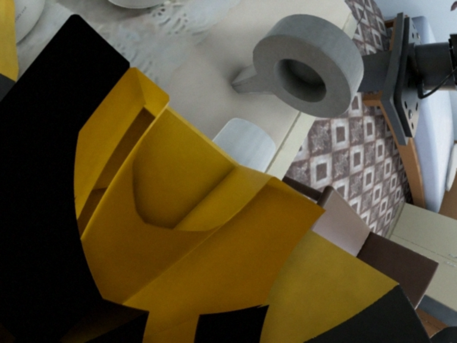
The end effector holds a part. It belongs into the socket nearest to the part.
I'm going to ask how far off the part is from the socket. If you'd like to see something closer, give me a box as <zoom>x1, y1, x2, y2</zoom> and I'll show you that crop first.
<zoom>160, 20, 330, 190</zoom>
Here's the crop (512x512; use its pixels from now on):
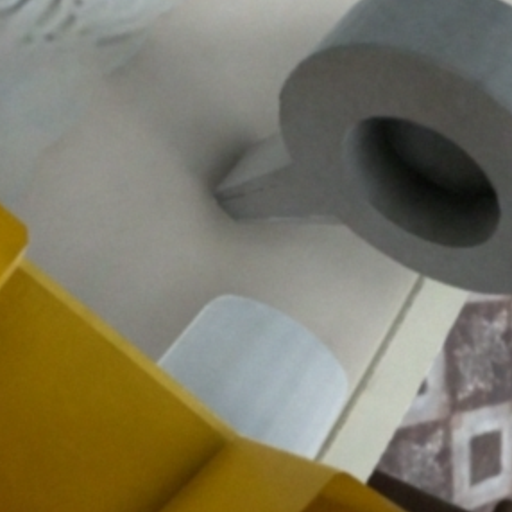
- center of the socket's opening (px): (418, 185)
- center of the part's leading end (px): (279, 345)
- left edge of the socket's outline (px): (343, 136)
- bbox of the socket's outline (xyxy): [341, 116, 500, 247]
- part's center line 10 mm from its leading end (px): (235, 411)
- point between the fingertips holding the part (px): (148, 506)
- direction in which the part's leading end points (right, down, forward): [0.55, -0.82, 0.16]
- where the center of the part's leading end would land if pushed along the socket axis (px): (379, 200)
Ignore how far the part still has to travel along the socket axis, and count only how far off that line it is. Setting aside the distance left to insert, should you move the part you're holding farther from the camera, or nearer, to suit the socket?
Nearer
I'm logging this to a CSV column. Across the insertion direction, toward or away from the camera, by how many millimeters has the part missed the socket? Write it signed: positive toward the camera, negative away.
-8.1
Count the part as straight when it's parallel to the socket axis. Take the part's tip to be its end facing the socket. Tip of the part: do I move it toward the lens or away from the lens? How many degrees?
Toward the lens, 5°
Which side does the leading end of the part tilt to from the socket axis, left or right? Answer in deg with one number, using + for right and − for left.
-1
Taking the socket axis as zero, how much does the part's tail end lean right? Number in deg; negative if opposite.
1
